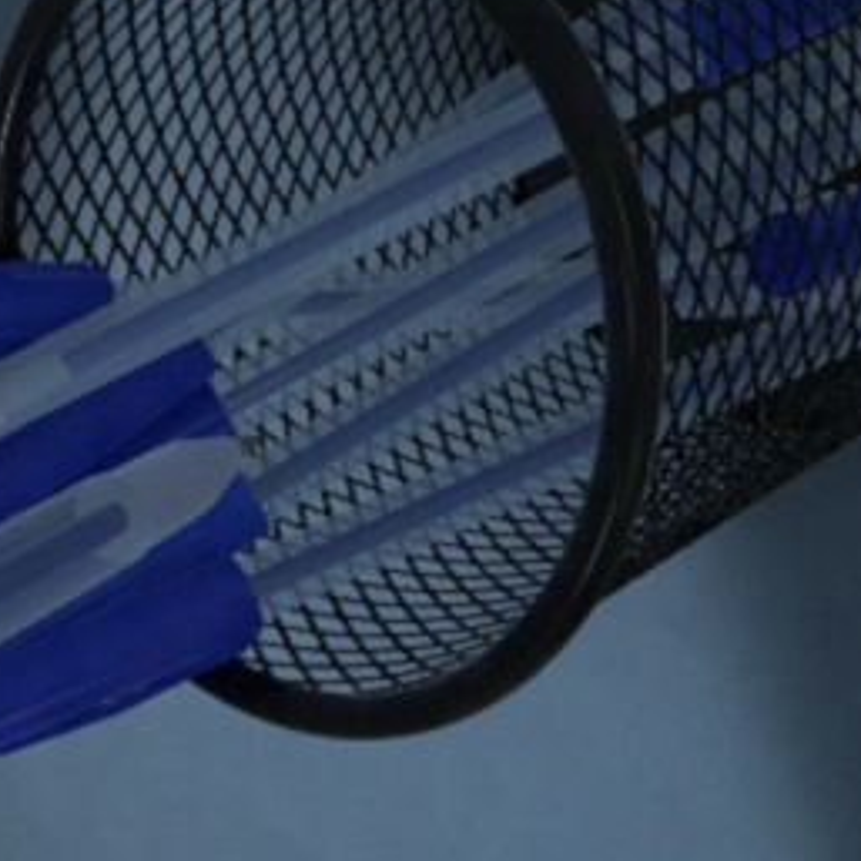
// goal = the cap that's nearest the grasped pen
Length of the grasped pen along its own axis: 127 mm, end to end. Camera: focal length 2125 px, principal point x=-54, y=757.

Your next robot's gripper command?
Swing the grasped pen's tail end 5° toward the top of the picture and 15° away from the viewer, pivoting on its leading end. Then push it straight in.
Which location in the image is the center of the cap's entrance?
x=781, y=255
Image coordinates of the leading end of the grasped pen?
x=260, y=436
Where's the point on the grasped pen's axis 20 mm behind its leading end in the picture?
x=144, y=501
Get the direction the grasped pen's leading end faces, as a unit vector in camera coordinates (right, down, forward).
[0.57, -0.37, 0.73]
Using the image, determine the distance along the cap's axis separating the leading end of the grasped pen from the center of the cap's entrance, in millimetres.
81.3
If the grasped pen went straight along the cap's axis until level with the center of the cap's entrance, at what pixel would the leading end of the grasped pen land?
x=775, y=253
